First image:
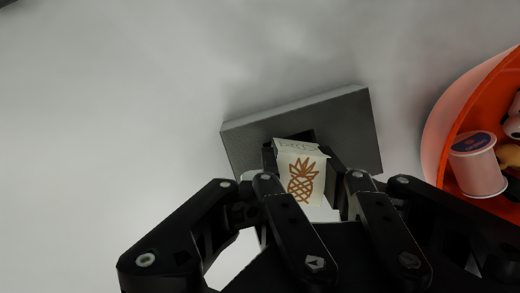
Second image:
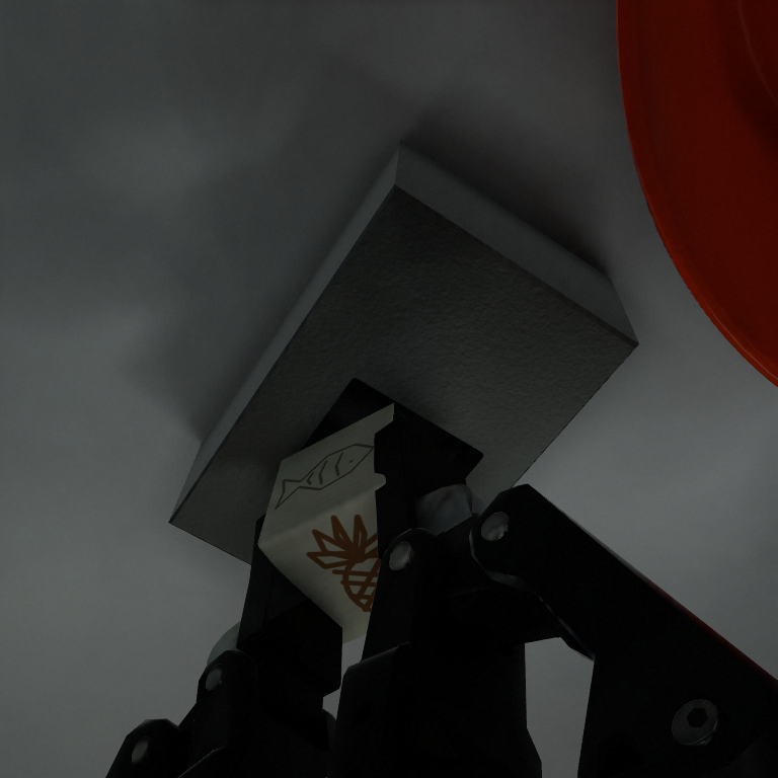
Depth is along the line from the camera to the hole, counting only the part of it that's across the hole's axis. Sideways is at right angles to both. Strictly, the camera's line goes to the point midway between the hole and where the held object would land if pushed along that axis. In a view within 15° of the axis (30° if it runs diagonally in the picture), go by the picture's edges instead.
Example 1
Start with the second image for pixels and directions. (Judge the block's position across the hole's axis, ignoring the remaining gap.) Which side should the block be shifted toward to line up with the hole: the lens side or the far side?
the lens side
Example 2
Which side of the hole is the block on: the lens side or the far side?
the far side
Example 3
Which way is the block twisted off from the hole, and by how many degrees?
Clockwise, 25°
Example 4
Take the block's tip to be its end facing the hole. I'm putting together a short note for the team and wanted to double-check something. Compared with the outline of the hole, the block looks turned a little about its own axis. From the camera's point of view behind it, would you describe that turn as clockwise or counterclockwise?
Clockwise
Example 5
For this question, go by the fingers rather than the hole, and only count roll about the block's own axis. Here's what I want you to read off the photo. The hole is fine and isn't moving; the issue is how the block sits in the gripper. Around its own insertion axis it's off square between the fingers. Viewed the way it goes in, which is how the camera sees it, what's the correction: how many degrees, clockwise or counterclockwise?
8 degrees counterclockwise
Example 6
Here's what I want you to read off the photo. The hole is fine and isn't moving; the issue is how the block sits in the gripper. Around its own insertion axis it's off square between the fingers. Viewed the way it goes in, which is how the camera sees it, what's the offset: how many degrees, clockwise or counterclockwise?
8 degrees clockwise
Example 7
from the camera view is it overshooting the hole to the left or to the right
to the left
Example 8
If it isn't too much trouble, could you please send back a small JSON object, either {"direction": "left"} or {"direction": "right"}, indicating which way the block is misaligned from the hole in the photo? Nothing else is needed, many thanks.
{"direction": "left"}
